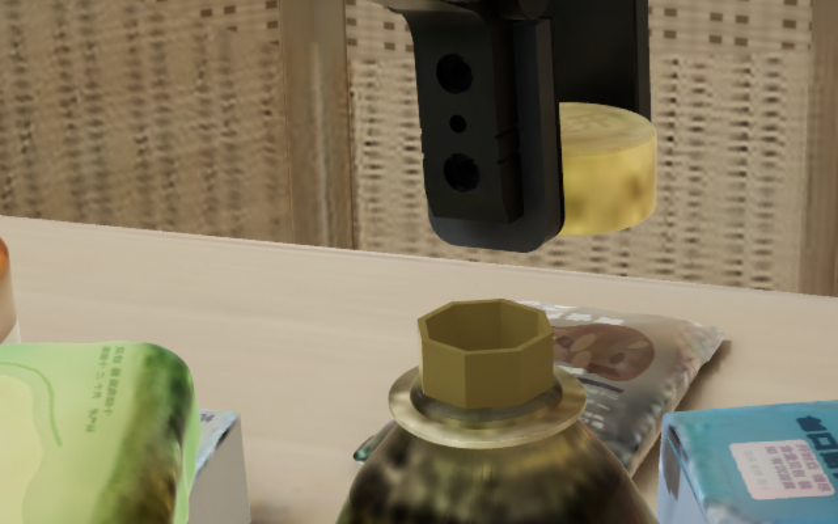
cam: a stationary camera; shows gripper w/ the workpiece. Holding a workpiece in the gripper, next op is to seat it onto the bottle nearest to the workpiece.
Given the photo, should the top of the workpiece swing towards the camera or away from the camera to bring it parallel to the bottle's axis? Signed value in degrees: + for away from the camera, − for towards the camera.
0
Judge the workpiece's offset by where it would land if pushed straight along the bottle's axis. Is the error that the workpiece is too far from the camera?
No
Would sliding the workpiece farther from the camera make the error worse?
No
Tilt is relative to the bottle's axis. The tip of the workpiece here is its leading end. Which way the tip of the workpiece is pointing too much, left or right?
It points too much to the left.
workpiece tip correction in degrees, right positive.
2
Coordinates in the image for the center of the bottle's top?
[484, 325]
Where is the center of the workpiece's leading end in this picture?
[568, 206]
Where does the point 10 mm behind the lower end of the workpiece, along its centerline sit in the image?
[570, 151]
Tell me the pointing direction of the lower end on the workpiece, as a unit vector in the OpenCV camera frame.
[0.00, 0.93, 0.37]
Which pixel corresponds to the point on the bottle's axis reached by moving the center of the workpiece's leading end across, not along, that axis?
[481, 205]
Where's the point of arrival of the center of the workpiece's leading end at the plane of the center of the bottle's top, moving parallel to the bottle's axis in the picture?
[568, 328]
